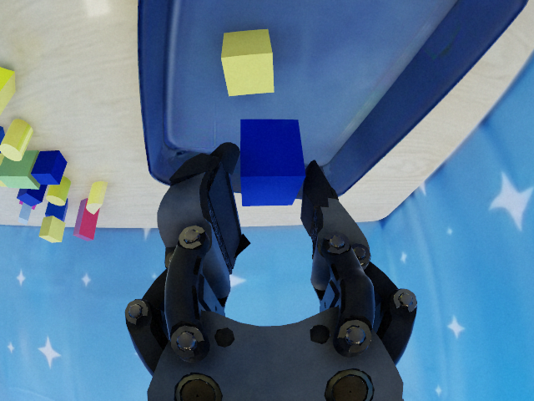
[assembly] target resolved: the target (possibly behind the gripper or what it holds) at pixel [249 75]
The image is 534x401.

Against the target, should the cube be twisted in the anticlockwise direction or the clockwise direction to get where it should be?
anticlockwise
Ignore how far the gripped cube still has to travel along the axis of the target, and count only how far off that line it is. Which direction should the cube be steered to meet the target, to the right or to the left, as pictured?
It should be steered to the left.
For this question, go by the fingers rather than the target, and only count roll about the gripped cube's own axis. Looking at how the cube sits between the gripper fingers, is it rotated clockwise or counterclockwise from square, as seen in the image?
Clockwise
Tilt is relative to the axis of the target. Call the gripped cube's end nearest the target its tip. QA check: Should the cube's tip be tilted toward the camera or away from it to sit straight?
The tip should be tilted 6° away from the camera.
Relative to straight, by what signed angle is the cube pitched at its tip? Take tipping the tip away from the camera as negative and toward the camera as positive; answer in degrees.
+6°
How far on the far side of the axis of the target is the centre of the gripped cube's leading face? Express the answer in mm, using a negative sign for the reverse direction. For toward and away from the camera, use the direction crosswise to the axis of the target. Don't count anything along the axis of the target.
16.5
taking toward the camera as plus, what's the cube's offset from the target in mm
-16.5 mm
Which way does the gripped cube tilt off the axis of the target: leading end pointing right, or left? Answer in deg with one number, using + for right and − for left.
1
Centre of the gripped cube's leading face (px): [266, 140]
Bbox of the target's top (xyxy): [220, 52, 274, 96]
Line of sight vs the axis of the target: 35°
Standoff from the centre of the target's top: 35.8 mm
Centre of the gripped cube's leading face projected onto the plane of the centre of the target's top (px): [263, 96]
